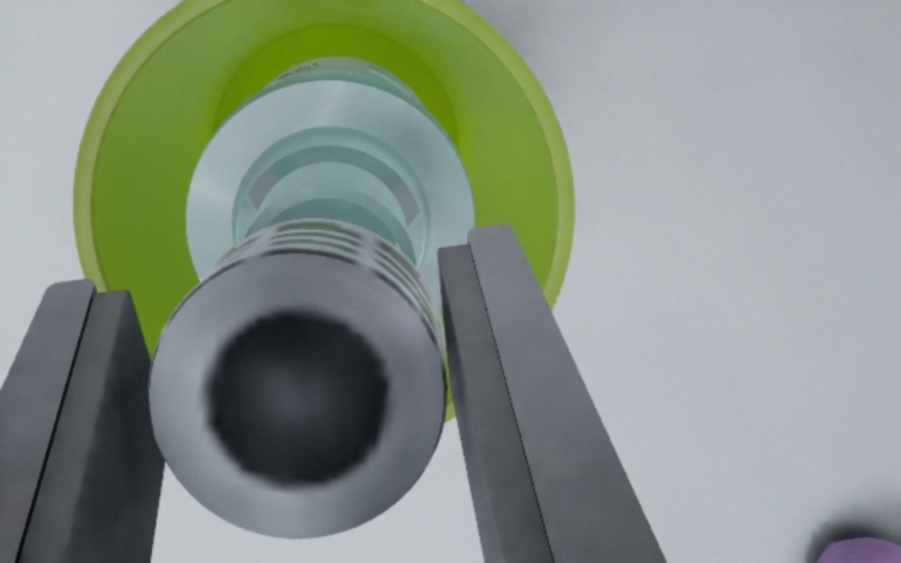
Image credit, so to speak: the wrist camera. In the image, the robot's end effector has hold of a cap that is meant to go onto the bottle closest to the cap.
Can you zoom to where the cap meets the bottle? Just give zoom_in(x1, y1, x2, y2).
zoom_in(60, 70, 520, 530)
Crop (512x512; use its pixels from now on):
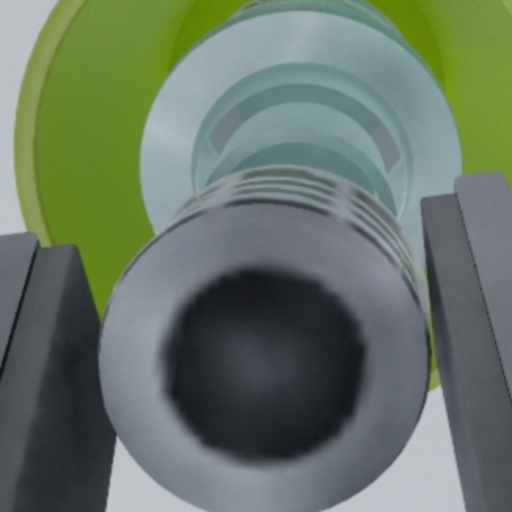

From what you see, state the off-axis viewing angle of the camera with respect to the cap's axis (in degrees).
12

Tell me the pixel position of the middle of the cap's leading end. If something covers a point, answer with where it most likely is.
(284, 307)

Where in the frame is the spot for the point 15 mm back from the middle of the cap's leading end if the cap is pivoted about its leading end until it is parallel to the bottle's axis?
(279, 361)

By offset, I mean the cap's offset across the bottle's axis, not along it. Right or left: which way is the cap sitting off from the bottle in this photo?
left

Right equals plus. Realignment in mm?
1 mm

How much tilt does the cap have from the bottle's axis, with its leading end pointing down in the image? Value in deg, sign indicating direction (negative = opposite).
+6

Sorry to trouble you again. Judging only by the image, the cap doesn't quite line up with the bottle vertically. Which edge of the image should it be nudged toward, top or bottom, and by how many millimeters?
Top, 6 mm

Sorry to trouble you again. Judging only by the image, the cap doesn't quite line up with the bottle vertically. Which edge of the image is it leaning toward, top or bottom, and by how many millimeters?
Bottom, 6 mm

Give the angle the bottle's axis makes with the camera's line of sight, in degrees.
13

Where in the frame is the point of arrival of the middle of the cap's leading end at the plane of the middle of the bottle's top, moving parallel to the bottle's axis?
(286, 286)

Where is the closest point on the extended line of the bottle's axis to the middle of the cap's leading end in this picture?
(296, 244)

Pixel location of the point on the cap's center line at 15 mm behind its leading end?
(272, 342)

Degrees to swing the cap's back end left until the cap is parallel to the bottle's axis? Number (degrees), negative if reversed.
-2

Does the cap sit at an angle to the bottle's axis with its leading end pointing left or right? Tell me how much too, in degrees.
2° right

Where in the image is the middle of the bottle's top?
(297, 226)

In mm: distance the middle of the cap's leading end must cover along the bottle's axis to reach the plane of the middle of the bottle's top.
Hard to tell when looking along the axis: probably 2 to 15 mm. A look from the side would settle it.
